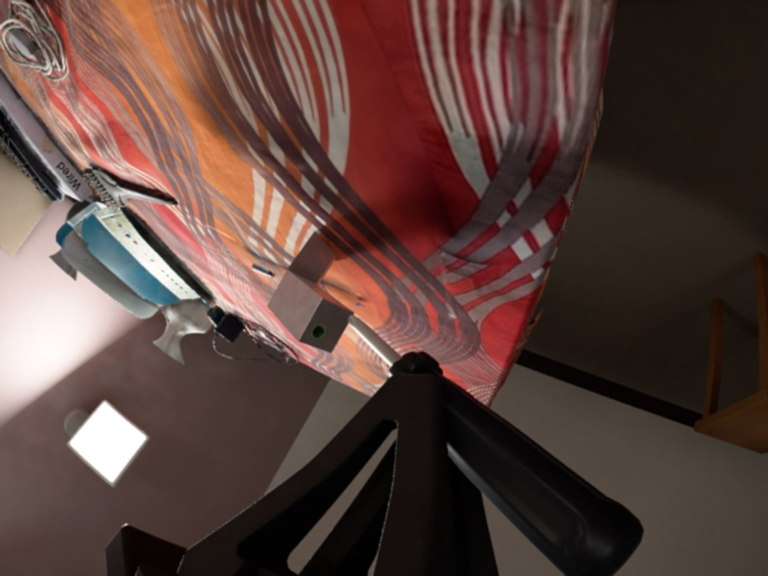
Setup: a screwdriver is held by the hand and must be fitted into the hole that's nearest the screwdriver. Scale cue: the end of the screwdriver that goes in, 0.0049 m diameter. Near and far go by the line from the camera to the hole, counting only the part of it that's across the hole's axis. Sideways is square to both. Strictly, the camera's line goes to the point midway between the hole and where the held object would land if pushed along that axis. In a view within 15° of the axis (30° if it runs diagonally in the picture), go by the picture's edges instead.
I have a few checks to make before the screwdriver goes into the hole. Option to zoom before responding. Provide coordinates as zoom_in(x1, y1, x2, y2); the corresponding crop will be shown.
zoom_in(280, 230, 400, 350)
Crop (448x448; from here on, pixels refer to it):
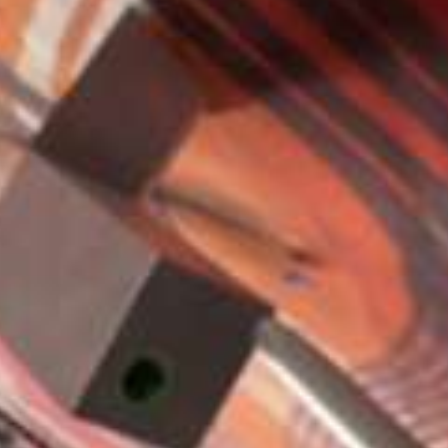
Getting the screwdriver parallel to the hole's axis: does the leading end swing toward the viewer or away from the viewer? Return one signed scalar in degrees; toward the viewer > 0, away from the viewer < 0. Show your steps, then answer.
If it were straight, the screwdriver would be seen about 41° from end-on
It's seen about 33° from end-on
Its rear end leans 41 - 33 = 8° toward the viewer, so its leading end points away from the viewer
Answer: +8
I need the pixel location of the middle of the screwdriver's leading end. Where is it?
(261, 324)
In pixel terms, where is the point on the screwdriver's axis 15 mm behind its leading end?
(321, 383)
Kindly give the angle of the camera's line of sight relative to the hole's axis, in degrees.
39
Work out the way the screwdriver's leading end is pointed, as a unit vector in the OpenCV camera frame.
[-0.47, -0.32, 0.82]
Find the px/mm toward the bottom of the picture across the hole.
8.6
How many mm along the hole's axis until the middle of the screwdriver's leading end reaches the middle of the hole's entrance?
12.5 mm
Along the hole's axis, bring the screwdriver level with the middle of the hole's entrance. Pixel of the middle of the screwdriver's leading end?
(205, 280)
